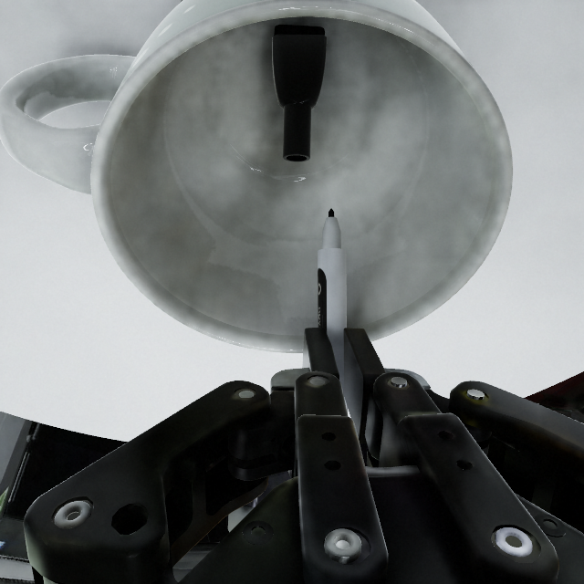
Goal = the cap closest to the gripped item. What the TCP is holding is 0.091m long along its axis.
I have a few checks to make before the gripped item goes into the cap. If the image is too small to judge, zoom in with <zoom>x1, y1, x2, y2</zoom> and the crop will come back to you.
<zoom>250, 100, 440, 290</zoom>
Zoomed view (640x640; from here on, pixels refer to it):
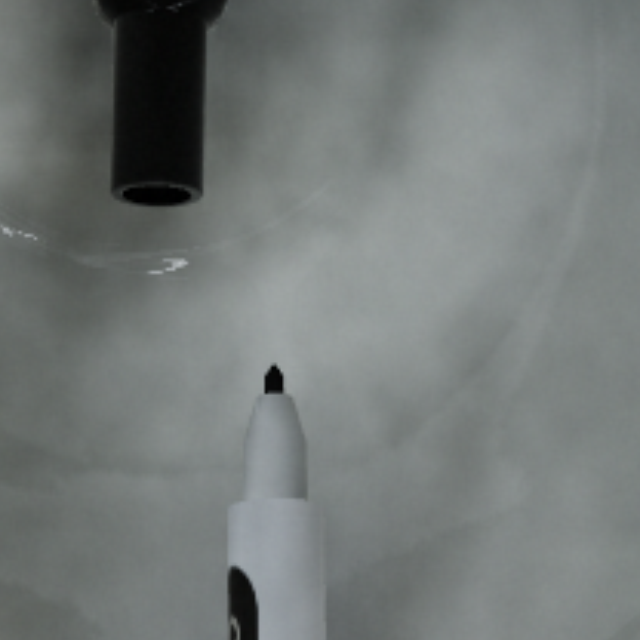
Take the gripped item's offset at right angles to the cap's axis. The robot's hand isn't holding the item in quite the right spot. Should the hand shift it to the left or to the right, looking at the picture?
It should shift it to the left.
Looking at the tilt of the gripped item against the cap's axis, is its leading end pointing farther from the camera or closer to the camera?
farther
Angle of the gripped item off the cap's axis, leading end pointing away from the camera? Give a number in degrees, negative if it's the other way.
+7
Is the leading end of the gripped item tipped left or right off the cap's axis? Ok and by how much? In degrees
left, 1°
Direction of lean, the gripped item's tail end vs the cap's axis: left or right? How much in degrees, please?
right, 1°
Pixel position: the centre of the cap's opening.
(156, 195)
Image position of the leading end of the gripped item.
(274, 362)
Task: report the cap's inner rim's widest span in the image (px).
69 px
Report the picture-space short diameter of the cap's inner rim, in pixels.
20 px
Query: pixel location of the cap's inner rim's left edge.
(122, 195)
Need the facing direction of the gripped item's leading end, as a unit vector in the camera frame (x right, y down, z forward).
[0.00, -0.99, 0.14]
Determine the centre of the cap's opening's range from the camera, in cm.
18.8 cm
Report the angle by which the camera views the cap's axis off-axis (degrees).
74°
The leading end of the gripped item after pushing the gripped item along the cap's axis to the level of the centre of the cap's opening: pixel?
(277, 196)
